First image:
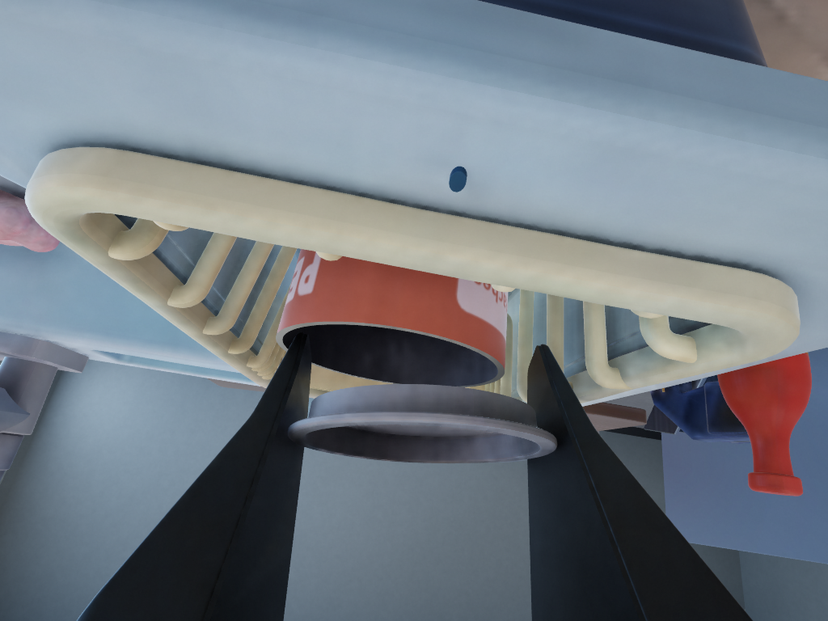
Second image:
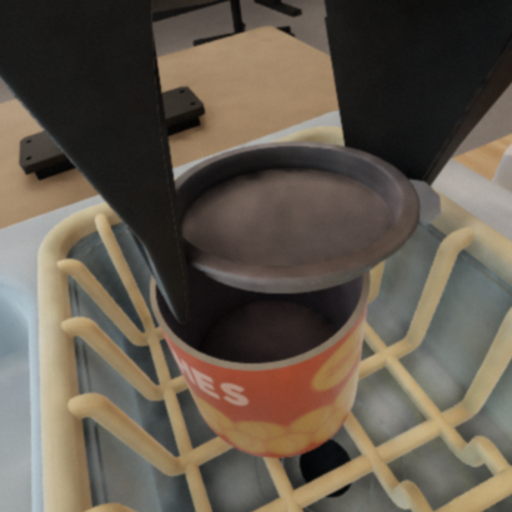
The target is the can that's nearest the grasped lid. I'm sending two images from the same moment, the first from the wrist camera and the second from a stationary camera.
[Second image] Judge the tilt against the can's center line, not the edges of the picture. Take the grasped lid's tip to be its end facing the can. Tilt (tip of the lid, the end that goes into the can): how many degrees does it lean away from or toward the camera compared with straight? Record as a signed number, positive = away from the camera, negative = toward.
-7°
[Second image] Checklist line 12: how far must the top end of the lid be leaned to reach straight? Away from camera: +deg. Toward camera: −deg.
-7°
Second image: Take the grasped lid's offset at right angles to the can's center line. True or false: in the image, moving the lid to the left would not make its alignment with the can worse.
True
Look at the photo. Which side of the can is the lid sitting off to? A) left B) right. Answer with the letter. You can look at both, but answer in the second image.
B
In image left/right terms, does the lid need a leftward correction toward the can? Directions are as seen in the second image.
Yes
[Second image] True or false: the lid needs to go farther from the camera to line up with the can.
False
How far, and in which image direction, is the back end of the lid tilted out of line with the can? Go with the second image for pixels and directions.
2° to the right
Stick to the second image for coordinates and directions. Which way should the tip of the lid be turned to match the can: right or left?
Right
